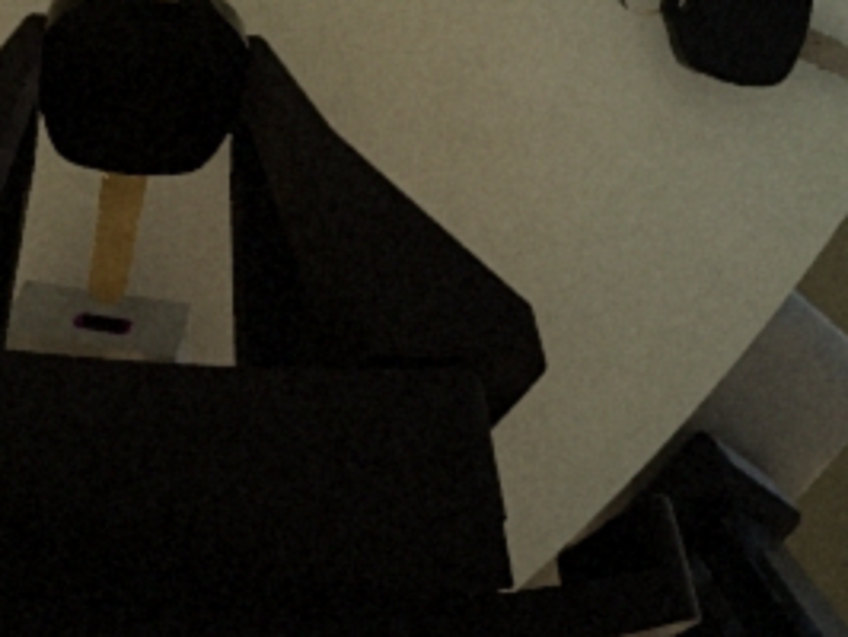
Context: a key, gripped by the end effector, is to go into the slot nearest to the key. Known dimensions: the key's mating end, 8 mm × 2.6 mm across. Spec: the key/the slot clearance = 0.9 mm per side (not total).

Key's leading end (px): [104, 302]
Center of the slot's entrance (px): [102, 323]
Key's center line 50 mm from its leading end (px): [135, 111]
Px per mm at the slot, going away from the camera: 3.0
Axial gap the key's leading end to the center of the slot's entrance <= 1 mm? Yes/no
No
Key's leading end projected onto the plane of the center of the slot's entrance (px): [105, 330]
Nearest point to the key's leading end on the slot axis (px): [101, 294]
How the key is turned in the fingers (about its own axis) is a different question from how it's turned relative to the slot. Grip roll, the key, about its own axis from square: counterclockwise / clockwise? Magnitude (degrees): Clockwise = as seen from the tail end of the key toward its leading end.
Unclear from this view: somewhere between 25.0° clockwise and 7.0° counterclockwise. A closer look or another angle would help.
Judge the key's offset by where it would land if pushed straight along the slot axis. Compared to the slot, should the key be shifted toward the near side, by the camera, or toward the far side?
Toward the far side, 2.4 mm.
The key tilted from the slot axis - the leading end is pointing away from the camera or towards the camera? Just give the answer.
Away
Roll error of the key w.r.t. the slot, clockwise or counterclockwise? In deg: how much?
Hard to tell from this view: probably between 7.0° counterclockwise and 39.0° counterclockwise. A closer look or another angle would help.
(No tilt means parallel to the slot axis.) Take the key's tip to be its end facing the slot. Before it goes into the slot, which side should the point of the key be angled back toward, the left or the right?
It should be angled back toward the right.
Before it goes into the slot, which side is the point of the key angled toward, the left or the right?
It's angled toward the left.
